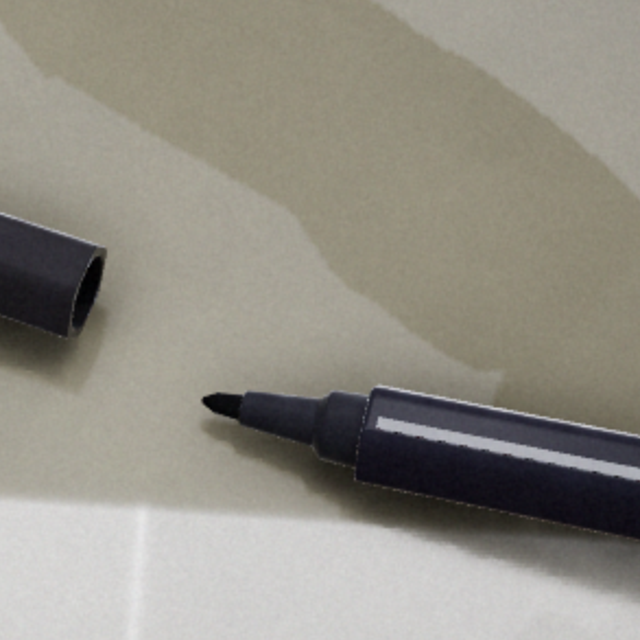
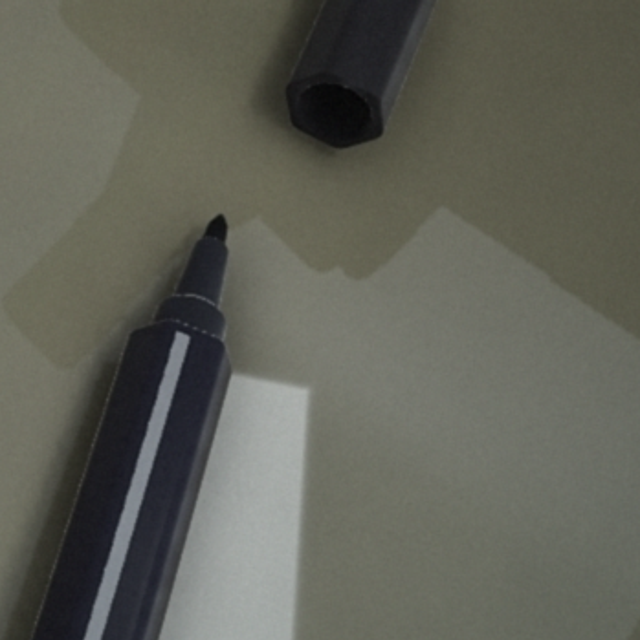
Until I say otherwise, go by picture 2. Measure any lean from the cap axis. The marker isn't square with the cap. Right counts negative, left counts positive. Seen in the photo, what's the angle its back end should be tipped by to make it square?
6°
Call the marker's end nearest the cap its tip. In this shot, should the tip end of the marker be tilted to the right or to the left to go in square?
It should be tilted to the right.
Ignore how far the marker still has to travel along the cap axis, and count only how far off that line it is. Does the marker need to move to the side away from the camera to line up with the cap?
No
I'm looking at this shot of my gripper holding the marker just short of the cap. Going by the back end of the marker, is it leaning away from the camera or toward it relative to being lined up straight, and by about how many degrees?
Toward the camera, 5°
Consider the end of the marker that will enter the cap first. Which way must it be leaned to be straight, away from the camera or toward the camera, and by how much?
Toward the camera, 5°
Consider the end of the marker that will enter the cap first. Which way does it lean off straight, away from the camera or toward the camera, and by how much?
Away from the camera, 5°
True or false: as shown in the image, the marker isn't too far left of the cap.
False
